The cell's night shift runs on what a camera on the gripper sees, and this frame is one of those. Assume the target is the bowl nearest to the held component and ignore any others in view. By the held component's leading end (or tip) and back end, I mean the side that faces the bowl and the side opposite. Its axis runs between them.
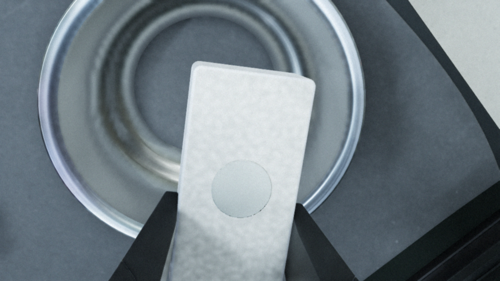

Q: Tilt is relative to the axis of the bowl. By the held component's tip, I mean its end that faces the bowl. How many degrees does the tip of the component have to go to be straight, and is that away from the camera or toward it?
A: 6°, toward the camera
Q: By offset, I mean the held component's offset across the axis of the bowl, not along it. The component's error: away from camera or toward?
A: Away from the camera.
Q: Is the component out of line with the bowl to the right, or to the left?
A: right
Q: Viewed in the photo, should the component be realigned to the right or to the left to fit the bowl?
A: Left
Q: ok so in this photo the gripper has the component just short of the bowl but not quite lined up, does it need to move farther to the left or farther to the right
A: farther to the left
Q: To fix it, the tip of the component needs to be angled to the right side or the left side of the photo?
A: It needs to be angled to the right side.
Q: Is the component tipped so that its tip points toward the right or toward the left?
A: Its tip points toward the left.
